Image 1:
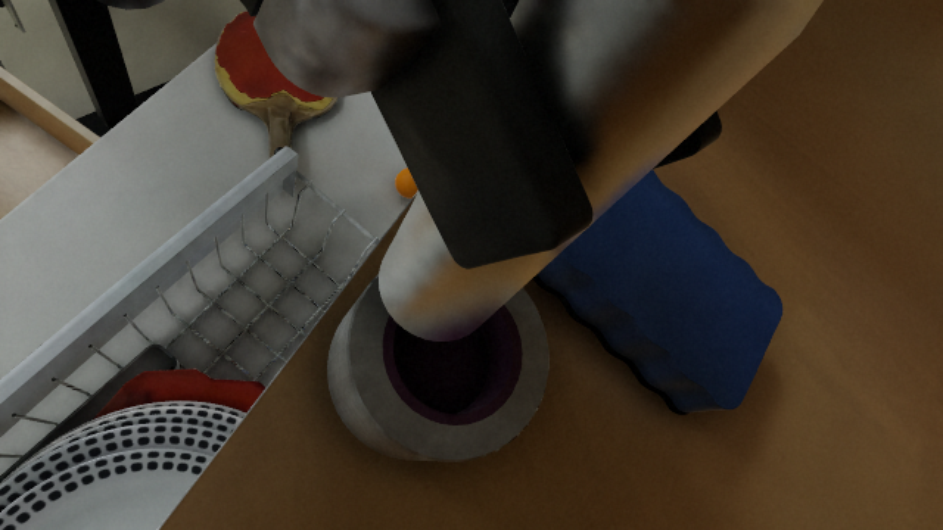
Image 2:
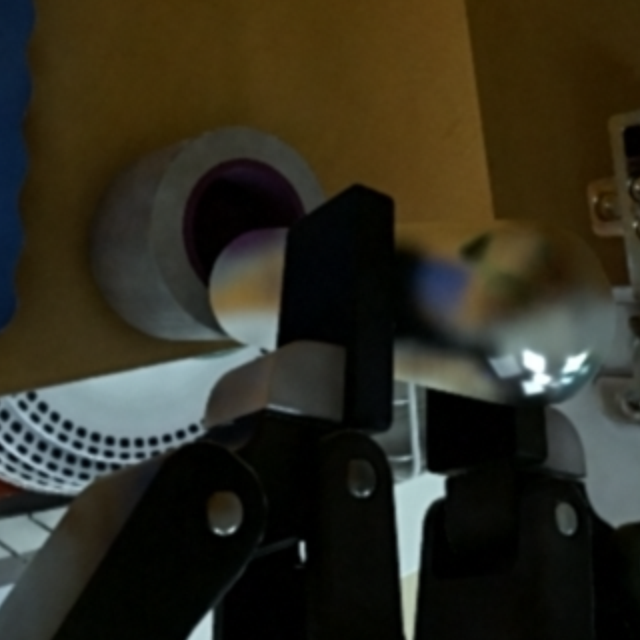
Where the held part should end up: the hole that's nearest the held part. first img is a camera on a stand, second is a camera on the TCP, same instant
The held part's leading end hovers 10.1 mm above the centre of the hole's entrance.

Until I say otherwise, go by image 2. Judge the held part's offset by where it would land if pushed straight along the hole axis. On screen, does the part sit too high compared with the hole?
No

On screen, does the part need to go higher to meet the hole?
Yes

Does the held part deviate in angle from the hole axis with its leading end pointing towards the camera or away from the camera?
away

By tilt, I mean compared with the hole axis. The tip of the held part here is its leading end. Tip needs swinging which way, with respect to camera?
Toward the camera.
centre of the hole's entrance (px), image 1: (455, 348)
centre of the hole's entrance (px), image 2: (249, 230)
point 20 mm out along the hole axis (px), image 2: (298, 221)
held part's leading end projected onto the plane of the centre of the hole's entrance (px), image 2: (237, 289)

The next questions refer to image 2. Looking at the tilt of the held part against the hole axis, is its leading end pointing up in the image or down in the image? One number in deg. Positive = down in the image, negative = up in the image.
-4

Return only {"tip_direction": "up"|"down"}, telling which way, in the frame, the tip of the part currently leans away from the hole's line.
{"tip_direction": "up"}

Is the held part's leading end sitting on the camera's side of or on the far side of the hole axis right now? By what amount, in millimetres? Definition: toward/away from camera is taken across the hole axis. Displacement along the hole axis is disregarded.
5.1 mm to the camera's side

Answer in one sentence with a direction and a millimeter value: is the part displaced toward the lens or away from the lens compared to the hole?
It is displaced 5.1 mm toward the lens.
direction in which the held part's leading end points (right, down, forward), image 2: [-0.57, 0.08, 0.82]
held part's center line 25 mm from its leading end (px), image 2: (317, 292)
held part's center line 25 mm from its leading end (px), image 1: (476, 234)
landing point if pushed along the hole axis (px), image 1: (421, 299)
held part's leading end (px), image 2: (261, 287)
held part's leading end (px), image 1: (434, 288)
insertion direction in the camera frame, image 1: [-0.36, 0.30, 0.88]
